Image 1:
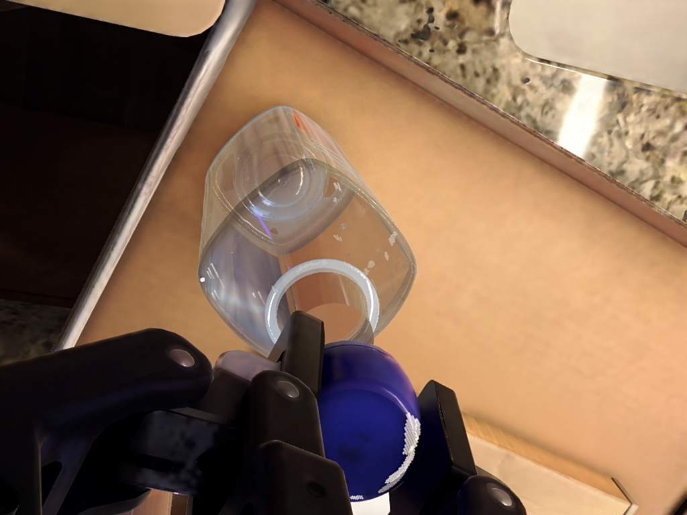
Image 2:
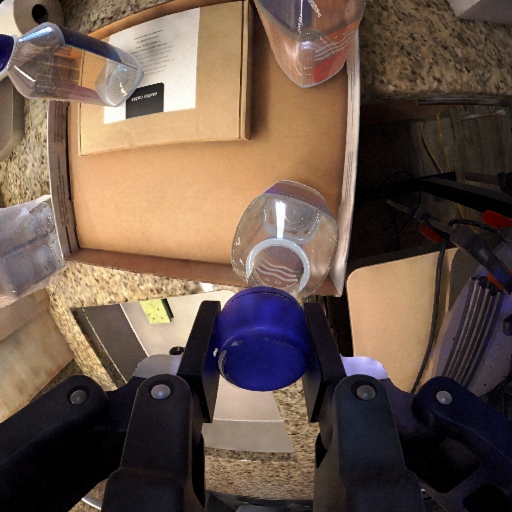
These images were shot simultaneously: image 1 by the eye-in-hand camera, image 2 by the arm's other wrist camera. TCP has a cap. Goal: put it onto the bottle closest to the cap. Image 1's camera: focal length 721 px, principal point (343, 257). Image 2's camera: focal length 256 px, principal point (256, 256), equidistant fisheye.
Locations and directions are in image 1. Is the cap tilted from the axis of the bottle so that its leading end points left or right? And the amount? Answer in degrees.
right, 4°
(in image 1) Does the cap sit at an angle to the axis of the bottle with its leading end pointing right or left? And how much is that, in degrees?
right, 4°
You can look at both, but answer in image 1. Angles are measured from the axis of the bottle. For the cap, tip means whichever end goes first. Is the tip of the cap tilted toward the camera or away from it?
away
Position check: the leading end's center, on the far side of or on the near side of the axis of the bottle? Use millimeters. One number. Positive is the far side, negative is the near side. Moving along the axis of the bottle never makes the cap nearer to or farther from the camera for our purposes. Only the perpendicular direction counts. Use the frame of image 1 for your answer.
1
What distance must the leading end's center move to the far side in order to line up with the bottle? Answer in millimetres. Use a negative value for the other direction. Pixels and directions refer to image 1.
-1
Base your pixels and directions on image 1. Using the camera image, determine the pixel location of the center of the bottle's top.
(331, 343)
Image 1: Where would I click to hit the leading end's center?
(347, 398)
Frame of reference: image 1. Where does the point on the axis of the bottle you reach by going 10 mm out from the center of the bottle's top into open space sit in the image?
(337, 361)
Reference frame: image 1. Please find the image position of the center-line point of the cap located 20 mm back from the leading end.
(352, 440)
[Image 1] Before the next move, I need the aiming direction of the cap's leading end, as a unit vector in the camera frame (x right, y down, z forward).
[-0.04, -0.24, 0.97]
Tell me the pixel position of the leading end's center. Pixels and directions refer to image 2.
(262, 320)
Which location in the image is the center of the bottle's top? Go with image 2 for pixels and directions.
(272, 286)
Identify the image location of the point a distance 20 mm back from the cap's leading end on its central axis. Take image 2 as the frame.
(261, 362)
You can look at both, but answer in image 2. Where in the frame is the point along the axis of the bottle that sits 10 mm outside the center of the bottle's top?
(269, 298)
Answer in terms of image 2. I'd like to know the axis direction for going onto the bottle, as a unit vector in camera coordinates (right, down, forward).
[0.19, -0.36, 0.91]
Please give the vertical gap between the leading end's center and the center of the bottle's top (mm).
27 mm
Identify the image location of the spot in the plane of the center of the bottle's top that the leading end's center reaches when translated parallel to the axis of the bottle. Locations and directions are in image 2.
(272, 285)
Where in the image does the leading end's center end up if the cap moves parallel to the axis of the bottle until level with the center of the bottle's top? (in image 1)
(331, 345)
